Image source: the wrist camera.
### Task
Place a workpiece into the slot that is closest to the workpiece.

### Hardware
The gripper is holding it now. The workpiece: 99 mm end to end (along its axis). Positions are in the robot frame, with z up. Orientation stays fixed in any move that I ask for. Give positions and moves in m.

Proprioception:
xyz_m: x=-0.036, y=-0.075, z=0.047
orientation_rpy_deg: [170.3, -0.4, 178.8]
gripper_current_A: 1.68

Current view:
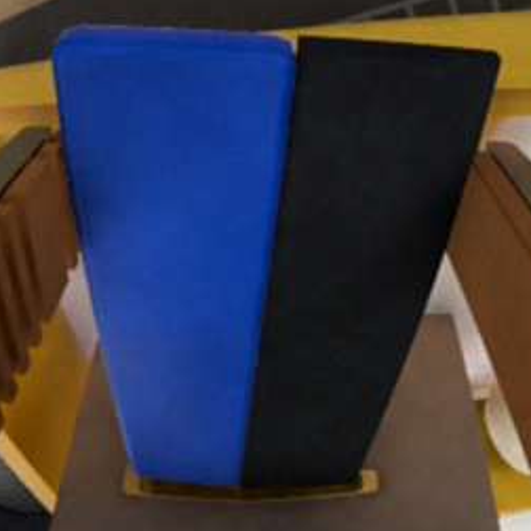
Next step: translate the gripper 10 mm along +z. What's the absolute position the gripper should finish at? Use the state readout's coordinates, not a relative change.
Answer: x=-0.036, y=-0.075, z=0.057
